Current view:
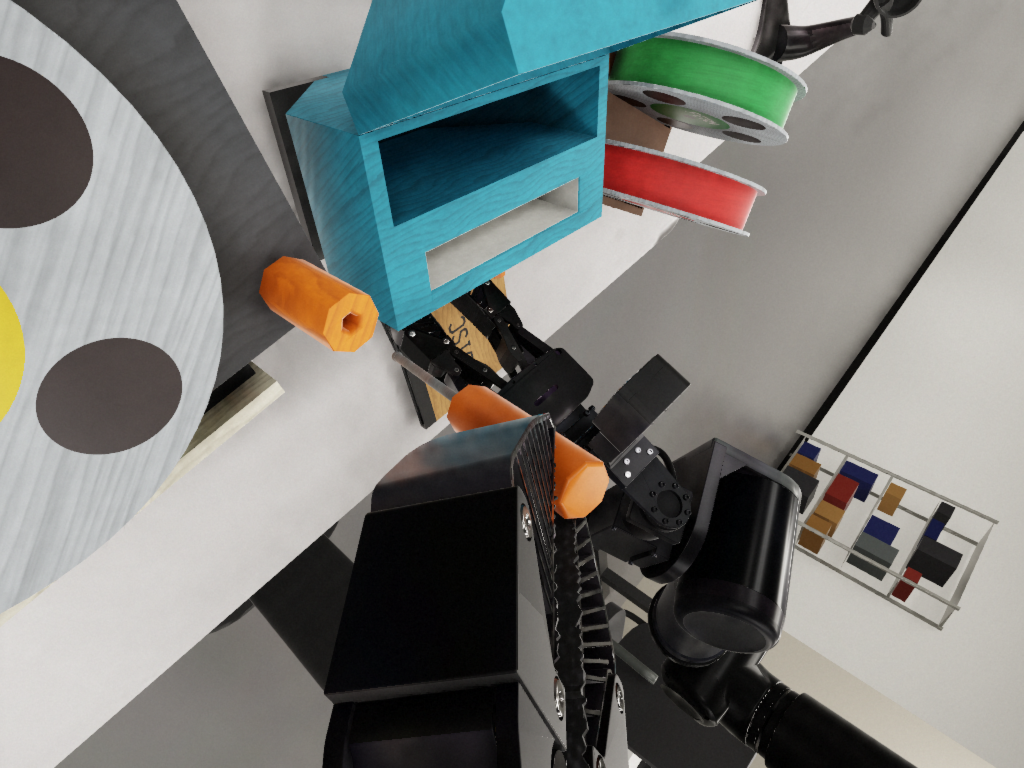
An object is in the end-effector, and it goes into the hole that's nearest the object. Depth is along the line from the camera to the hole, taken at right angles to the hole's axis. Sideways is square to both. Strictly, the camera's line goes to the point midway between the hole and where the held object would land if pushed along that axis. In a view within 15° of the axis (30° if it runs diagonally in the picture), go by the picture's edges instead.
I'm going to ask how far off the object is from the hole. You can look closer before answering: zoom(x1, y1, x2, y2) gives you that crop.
zoom(300, 270, 490, 460)
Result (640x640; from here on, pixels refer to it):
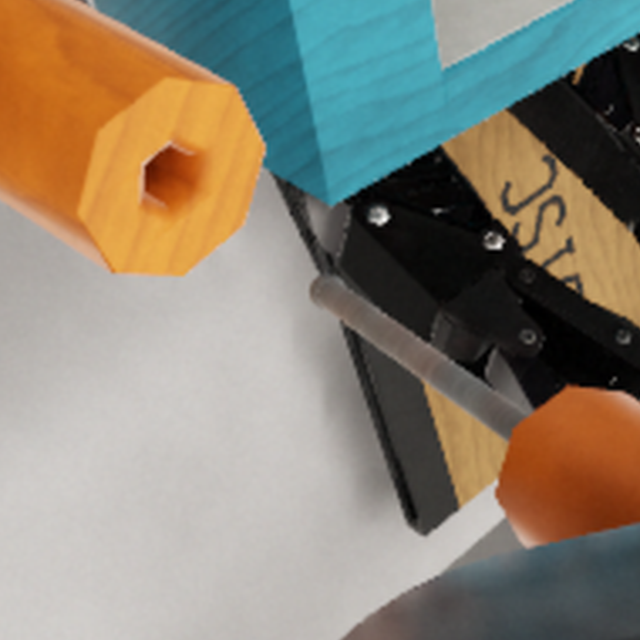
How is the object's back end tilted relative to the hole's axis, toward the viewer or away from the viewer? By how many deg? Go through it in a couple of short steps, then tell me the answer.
If it were straight, the object would be seen about 46° from end-on
It's seen about 31° from end-on
Its back end leans 46 - 31 = 15° toward the viewer, so its leading end points away from the viewer
Answer: Toward, 15 degrees
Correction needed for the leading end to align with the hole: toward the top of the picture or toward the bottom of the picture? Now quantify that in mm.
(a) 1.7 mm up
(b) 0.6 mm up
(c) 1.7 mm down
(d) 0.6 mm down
a
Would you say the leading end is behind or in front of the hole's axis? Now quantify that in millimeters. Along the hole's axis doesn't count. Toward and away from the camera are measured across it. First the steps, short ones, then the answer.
Leading end at [319, 286], hole at [175, 180]
Gap along the axis ≈ 23.4 mm
Pushed straight in, it lands at [183, 203]
Its miss has a component of 19.3 px away from the viewer
Scale that way ≈ 7.3 px/mm
Offset = 19.3 / 7.3 = 2.6 mm
Answer: Behind, 2.6 mm
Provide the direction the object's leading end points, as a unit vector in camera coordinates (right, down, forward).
[-0.57, -0.34, 0.74]
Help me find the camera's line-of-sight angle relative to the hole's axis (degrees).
41 degrees
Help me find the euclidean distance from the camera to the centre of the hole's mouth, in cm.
22.5 cm
